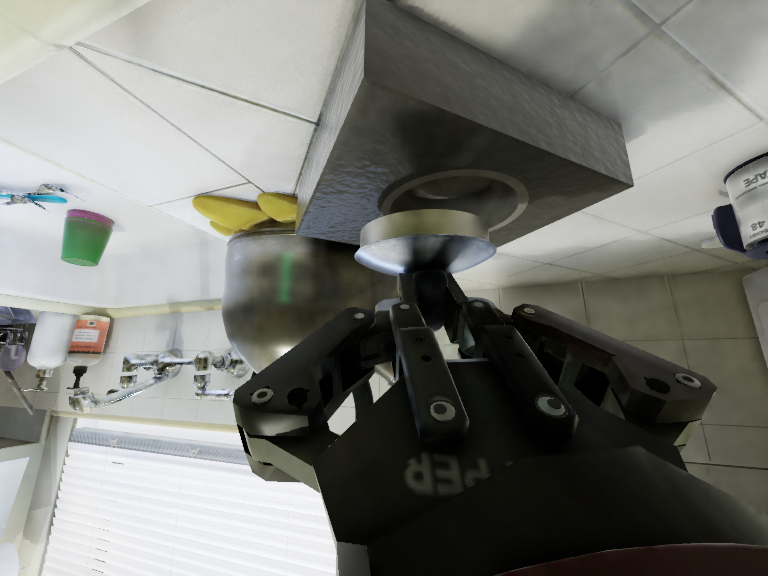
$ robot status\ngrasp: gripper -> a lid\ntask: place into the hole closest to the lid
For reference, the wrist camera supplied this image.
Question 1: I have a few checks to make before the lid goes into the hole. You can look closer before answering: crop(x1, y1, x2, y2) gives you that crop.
crop(250, 60, 580, 390)
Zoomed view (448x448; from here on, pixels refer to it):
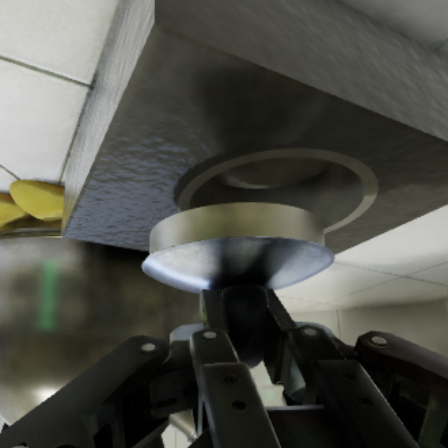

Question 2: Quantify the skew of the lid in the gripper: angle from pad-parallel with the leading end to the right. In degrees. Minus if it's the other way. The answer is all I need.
1

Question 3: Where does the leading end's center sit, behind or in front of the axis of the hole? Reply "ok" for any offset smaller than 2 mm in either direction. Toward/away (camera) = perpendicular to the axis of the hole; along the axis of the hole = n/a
in front

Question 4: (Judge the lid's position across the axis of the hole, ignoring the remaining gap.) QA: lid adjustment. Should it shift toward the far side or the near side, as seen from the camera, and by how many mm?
Far side, 17.9 mm

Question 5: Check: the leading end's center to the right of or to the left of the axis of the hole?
left

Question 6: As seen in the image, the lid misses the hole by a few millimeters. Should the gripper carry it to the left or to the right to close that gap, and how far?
To the right, 16.7 mm

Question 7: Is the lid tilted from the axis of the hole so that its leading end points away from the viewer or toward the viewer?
toward

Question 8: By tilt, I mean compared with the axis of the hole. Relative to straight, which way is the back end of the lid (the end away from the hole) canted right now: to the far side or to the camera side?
Far side

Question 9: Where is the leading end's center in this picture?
(234,236)

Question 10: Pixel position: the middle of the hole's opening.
(273,206)

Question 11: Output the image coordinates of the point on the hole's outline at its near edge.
(275,157)

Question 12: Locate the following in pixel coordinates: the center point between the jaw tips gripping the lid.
(234,311)

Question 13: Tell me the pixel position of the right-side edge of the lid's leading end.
(322,230)

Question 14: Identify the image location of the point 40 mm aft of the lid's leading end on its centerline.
(237,335)

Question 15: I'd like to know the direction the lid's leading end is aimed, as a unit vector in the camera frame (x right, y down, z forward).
[-0.01, -0.99, 0.16]

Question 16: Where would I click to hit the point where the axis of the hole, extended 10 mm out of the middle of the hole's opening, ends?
(274,227)

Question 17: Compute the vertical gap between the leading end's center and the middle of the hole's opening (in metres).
0.0209 m

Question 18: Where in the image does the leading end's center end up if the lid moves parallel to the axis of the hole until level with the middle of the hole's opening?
(233,189)

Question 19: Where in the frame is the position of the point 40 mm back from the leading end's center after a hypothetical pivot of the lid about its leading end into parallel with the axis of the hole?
(236,334)
